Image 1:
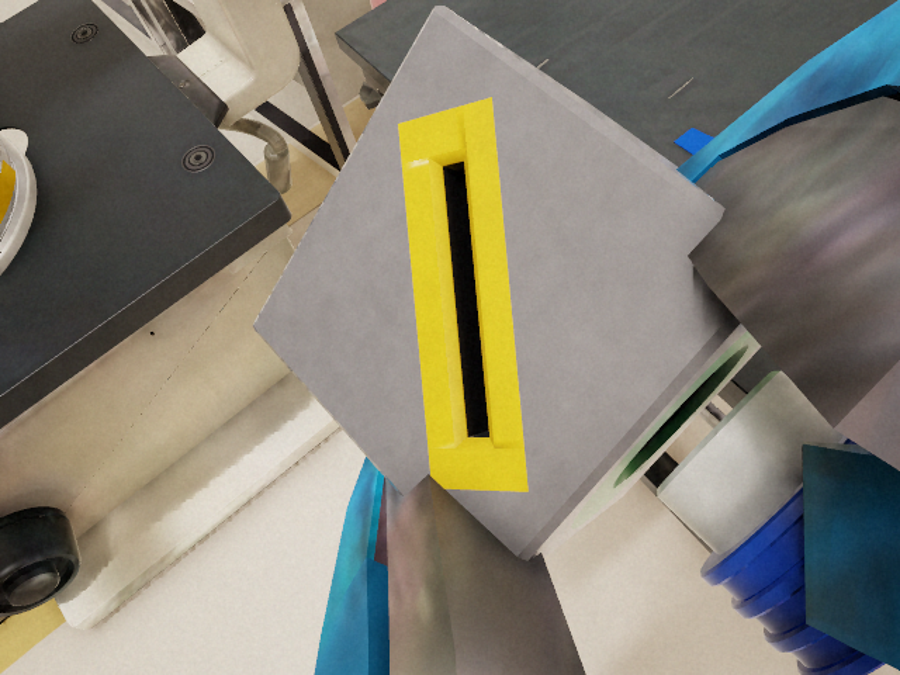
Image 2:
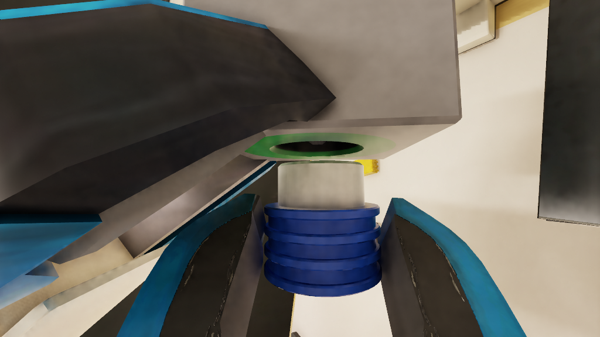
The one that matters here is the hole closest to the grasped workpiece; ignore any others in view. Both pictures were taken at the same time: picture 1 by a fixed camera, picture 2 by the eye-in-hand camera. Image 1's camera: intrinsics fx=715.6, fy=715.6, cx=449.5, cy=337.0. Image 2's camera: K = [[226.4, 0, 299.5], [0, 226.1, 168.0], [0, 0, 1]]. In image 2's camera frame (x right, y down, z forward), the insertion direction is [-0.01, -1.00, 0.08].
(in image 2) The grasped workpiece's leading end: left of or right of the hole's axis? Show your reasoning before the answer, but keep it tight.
Leading end at (320, 164), hole at (315, 149)
Gap along the axis ≈ 6.1 mm
Pushed straight in, it lands at (319, 148)
Its miss has a component of 4.4 px right
Scale that way ≈ 2.58 px/mm
Offset = 4.4 / 2.58 = 1.7 mm
Answer: Right

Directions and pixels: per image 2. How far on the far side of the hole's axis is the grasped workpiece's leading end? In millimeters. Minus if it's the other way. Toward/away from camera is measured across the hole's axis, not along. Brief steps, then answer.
Image 2: leading end at (320, 164), hole at (315, 149)
Image 1: leading end at (713, 431), hole at (679, 417)
Let g be the gap along the axis, d the offset away from image 2's camera, and s the offset to the right in image 2
s ≈ 1.7 mm
In image 2 it looks 5.7 mm out along the axis: 0.99 g + 0.16 d = 5.7
In image 1 it looks -2.2 mm across the axis (down is positive): 0.97 d - 0.23 s = -2.2
Solving: g = 6.1 mm, d = -1.9 mm
Answer: -1.9
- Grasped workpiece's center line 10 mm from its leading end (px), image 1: (758, 470)
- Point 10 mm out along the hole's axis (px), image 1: (722, 454)
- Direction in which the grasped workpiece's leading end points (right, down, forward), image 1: [-0.67, -0.65, 0.36]
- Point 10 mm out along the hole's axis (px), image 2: (315, 175)
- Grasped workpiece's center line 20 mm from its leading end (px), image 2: (320, 217)
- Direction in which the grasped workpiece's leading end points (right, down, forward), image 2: [-0.01, -1.00, 0.07]
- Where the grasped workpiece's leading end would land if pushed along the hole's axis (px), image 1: (687, 408)

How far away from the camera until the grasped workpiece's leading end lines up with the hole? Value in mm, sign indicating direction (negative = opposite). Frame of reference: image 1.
-1.2

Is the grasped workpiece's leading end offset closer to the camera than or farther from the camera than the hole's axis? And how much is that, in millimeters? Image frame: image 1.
1.2 mm farther
